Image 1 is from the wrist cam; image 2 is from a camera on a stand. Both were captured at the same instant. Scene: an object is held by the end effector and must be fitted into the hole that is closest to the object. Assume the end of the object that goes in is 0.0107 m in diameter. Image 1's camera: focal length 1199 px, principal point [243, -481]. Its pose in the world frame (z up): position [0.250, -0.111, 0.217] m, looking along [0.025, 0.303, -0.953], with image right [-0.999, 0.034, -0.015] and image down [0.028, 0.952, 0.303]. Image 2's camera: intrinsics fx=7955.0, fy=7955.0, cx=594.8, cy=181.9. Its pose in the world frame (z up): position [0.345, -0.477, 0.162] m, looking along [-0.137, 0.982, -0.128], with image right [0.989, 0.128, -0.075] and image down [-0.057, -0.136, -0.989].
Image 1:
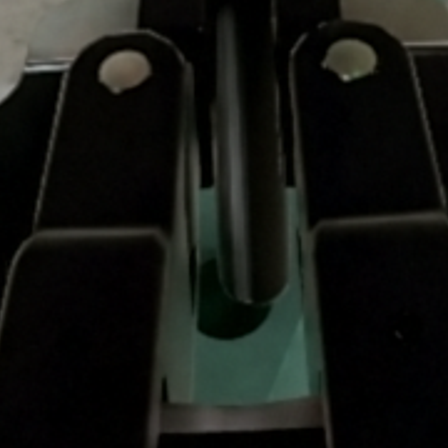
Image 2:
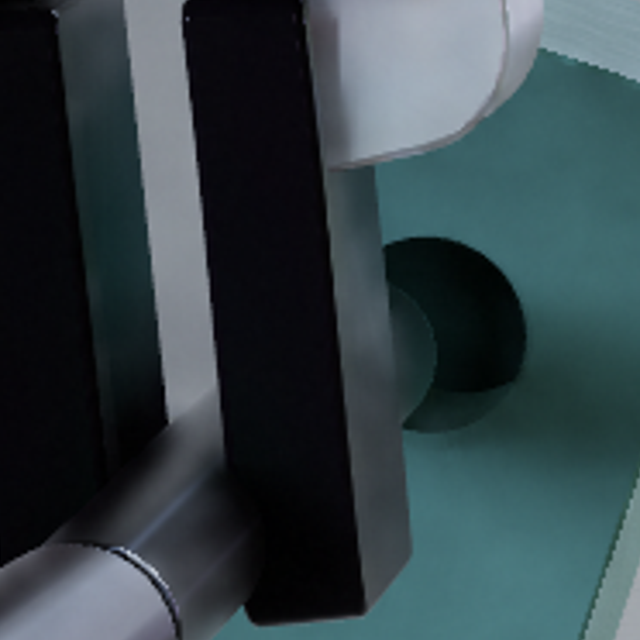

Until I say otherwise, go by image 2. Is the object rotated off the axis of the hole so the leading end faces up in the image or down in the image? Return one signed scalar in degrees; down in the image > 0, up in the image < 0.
0

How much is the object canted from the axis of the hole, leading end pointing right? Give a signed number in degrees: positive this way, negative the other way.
0

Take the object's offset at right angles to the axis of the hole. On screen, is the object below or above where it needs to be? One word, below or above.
below

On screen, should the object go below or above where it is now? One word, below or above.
above
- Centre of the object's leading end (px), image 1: [255, 279]
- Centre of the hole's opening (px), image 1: [228, 296]
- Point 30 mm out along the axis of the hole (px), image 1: [219, 131]
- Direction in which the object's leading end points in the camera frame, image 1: [0.04, 0.95, 0.31]
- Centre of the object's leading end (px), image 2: [362, 349]
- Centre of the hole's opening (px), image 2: [428, 334]
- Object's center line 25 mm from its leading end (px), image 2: [304, 408]
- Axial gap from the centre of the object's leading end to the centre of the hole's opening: 0.003 m
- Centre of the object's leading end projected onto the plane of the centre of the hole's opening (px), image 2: [368, 343]
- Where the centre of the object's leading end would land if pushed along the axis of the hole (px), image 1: [256, 293]

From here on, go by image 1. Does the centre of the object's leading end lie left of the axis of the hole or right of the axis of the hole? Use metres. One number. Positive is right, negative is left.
0.004
